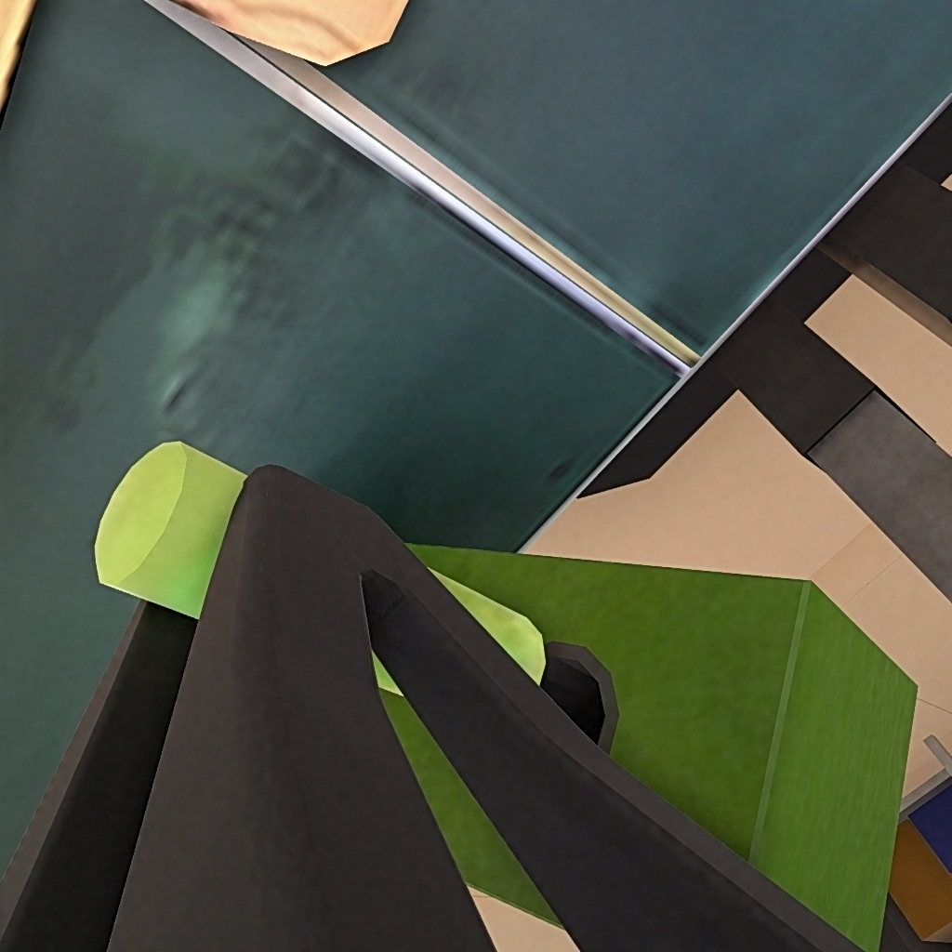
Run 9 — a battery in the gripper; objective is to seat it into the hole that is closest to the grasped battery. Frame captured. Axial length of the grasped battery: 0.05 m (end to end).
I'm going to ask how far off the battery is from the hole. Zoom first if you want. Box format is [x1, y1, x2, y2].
[370, 580, 650, 860]
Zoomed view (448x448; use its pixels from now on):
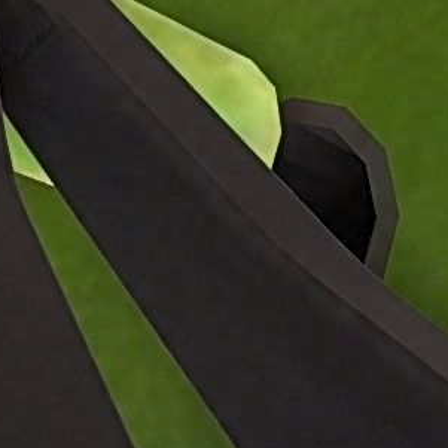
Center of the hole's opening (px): [284, 223]
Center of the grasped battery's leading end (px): [217, 147]
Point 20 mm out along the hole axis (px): [127, 154]
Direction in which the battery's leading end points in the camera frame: [0.67, 0.42, 0.60]
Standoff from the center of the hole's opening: 11.1 mm
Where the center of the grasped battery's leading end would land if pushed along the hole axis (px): [298, 186]

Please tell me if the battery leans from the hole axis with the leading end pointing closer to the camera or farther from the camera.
Closer

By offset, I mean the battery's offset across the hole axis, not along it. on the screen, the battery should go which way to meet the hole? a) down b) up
a
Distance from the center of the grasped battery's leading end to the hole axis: 3.2 mm
